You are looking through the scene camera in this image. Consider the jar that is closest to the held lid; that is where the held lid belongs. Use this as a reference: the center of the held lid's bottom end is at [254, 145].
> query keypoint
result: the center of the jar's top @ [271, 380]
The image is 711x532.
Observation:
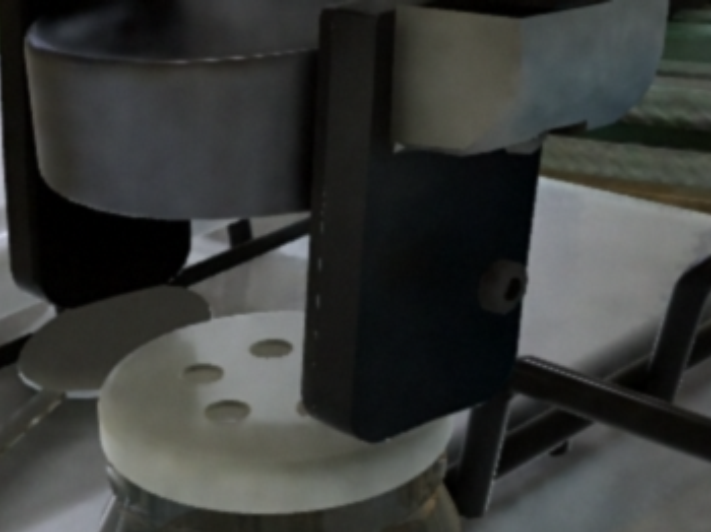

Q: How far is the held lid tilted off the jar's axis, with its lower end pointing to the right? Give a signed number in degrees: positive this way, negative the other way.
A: 1
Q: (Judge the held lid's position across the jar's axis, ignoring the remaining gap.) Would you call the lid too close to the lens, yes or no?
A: Yes
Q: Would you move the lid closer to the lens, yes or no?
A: No
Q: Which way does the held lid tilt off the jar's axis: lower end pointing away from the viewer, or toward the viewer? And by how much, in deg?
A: toward, 1°
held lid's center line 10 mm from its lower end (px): [250, 43]
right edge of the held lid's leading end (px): [480, 125]
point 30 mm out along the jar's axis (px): [266, 111]
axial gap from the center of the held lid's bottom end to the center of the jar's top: 27.2 mm
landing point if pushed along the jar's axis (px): [260, 388]
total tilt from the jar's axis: 1°
